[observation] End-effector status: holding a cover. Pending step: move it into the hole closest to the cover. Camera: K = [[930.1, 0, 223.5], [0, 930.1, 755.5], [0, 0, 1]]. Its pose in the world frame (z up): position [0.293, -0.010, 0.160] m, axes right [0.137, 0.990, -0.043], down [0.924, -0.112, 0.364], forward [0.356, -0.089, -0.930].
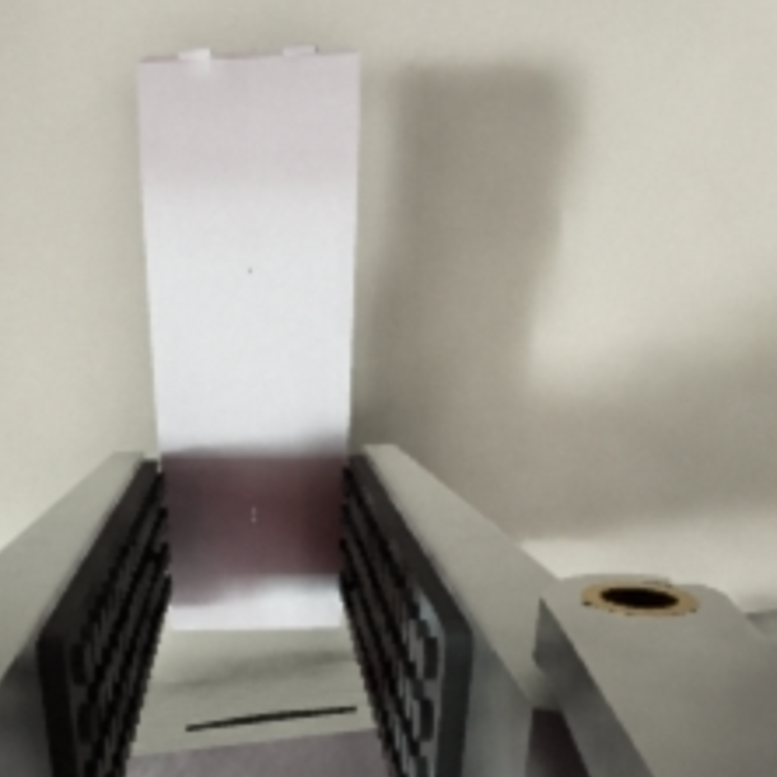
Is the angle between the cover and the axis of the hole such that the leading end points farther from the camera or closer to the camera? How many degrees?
8 degrees farther
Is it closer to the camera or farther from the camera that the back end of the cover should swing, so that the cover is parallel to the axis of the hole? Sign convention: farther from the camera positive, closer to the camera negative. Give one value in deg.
8
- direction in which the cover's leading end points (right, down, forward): [0.03, 0.88, 0.48]
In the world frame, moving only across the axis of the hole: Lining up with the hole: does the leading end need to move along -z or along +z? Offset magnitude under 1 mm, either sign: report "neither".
+z
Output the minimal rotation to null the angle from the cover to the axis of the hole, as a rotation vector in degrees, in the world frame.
[0, -8, 6]
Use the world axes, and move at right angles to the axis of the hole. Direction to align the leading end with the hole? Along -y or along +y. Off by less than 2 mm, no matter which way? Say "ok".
ok
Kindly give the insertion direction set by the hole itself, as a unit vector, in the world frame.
[1.00, 0.00, 0.00]
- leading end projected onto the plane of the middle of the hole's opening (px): x=266, y=712
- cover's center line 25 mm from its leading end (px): x=253, y=454
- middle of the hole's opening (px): x=270, y=717
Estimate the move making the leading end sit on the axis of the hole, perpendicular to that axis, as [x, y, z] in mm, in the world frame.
[0.0, 0.6, 2.4]
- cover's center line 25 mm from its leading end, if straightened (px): x=233, y=452
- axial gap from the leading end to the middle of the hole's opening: 14 mm
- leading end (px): x=255, y=626
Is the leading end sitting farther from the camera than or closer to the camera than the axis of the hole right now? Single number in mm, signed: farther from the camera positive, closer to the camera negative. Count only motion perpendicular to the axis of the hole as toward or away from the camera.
2
